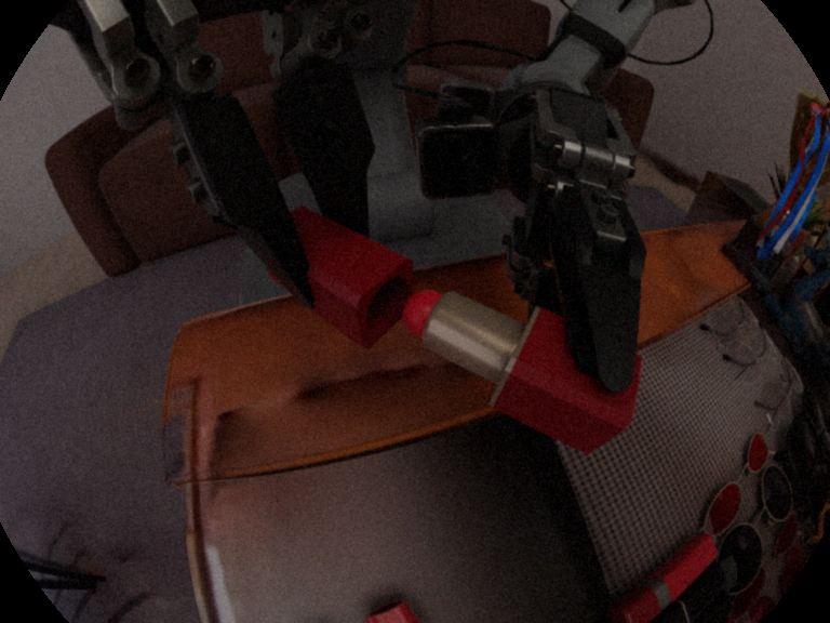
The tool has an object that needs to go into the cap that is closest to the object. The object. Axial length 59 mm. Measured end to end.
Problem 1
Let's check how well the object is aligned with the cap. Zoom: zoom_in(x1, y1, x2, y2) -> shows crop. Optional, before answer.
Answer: zoom_in(300, 170, 600, 470)
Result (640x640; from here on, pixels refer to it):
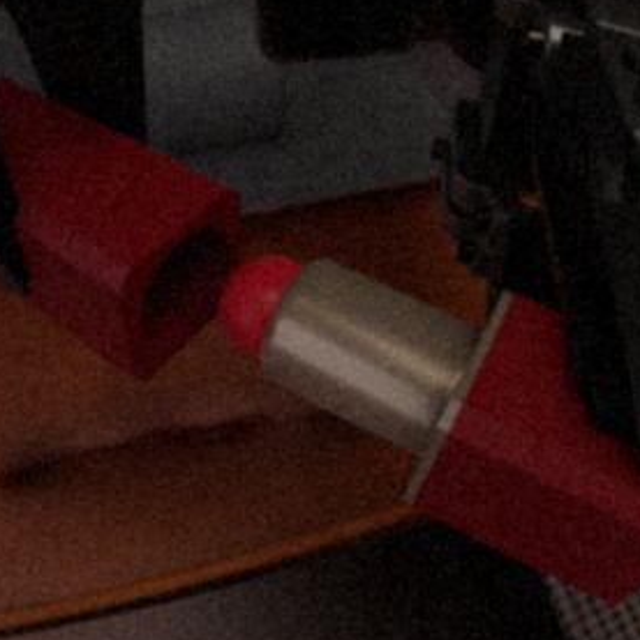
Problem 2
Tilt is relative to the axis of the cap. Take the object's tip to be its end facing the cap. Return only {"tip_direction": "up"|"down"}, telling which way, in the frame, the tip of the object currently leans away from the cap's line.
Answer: {"tip_direction": "down"}
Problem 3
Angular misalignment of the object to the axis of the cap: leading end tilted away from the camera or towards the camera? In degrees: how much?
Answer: Towards, 2 degrees
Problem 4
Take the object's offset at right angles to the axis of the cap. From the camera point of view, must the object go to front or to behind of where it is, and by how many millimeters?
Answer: To front, 2.2 mm
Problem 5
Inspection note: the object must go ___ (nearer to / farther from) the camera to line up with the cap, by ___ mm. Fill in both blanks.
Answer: Nearer to, 2.2 mm
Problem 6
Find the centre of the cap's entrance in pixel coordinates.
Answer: (186, 288)
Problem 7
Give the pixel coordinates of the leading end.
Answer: (229, 286)
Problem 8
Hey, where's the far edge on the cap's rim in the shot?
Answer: (212, 302)
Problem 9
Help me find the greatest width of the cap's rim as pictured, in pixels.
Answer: 138 px
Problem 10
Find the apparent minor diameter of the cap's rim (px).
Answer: 64 px
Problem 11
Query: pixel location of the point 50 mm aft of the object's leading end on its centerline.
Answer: (617, 475)
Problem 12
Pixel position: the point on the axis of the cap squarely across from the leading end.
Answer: (210, 302)
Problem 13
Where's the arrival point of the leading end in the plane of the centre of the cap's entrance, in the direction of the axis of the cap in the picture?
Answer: (206, 272)
